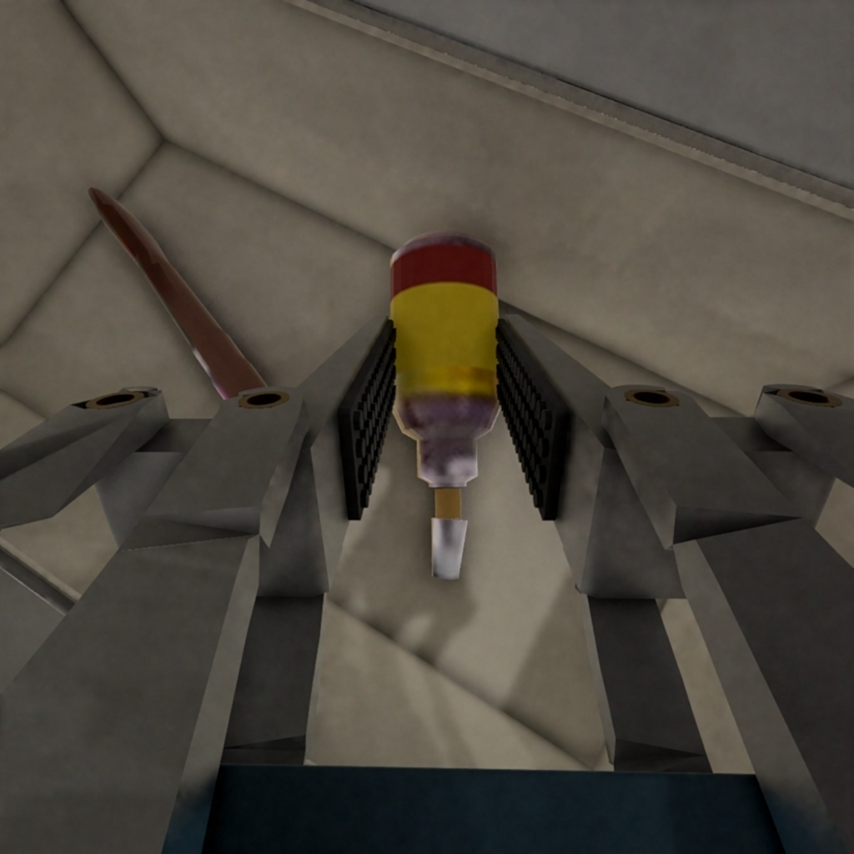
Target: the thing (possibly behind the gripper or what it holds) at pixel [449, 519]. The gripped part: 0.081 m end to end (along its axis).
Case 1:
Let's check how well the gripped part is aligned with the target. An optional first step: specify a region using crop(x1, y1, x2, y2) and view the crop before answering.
crop(380, 410, 500, 530)
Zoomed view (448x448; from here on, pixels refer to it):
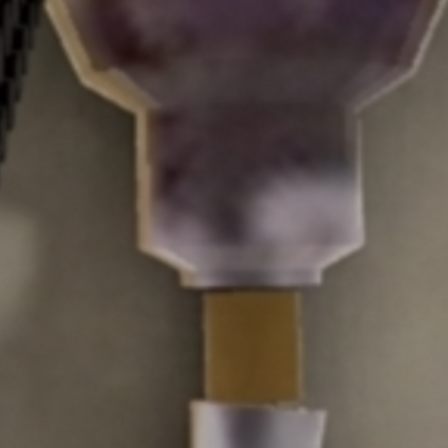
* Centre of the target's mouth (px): (257,406)
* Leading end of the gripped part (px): (254,399)
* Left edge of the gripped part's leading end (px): (206,400)
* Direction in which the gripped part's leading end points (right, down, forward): [0.02, 0.99, -0.12]
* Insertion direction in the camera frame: [-0.09, 0.98, -0.18]
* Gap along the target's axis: 0.6 mm
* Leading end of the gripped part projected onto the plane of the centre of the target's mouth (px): (253,407)
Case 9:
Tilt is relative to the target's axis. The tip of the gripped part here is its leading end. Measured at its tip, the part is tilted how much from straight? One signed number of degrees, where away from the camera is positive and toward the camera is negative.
+4°
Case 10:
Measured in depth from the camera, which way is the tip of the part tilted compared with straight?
Away from the camera
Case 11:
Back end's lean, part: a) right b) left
b
